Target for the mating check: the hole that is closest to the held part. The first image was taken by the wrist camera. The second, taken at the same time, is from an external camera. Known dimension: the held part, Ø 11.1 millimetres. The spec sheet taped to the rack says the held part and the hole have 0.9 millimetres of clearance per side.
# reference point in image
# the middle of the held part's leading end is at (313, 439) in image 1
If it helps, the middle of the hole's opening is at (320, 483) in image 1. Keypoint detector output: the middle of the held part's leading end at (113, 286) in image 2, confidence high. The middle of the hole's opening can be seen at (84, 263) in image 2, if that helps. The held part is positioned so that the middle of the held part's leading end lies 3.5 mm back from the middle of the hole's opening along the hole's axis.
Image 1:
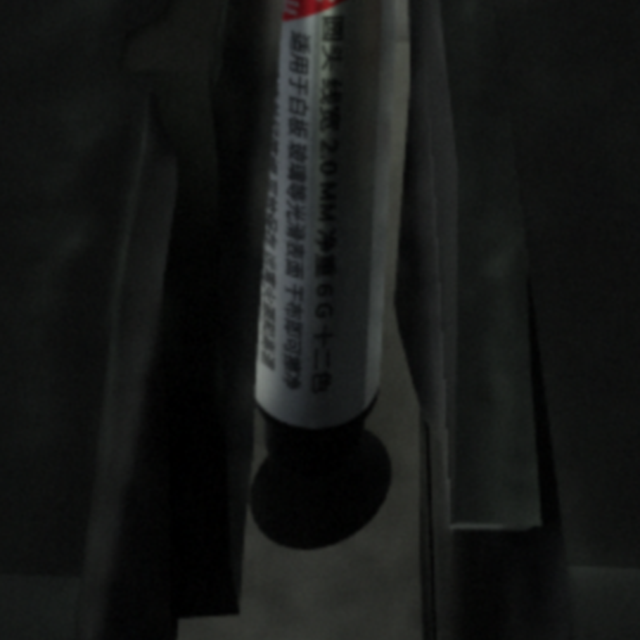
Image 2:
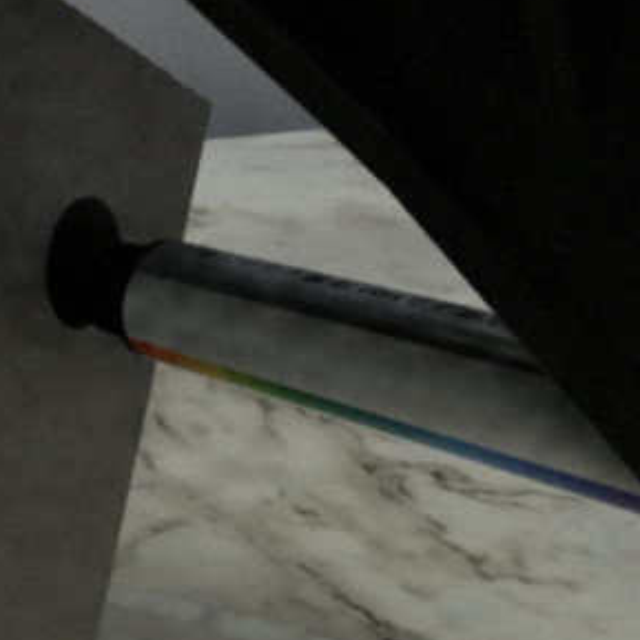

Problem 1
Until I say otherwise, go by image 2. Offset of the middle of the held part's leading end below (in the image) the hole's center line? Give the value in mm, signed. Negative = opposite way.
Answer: 1.9
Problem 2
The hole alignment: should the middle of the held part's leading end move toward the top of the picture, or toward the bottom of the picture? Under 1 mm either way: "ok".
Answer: up
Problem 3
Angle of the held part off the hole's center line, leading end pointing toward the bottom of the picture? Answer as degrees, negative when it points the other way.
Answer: -6
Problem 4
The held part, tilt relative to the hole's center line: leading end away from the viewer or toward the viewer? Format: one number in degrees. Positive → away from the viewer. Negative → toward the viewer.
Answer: 15
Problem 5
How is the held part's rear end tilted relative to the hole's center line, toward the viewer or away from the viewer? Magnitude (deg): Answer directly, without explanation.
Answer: 15° toward
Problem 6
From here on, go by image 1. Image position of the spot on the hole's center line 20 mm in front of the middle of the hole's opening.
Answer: (260, 326)
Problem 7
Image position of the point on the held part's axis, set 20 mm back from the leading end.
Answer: (318, 268)
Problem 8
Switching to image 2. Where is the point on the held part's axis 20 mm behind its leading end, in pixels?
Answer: (267, 328)
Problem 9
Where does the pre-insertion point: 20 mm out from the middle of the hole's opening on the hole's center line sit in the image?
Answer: (270, 283)
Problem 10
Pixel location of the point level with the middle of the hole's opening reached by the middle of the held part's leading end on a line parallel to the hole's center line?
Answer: (84, 283)
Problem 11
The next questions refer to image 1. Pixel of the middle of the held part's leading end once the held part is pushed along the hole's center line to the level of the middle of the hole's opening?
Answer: (323, 465)
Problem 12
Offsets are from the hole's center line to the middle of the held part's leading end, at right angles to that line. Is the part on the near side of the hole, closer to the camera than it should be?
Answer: No
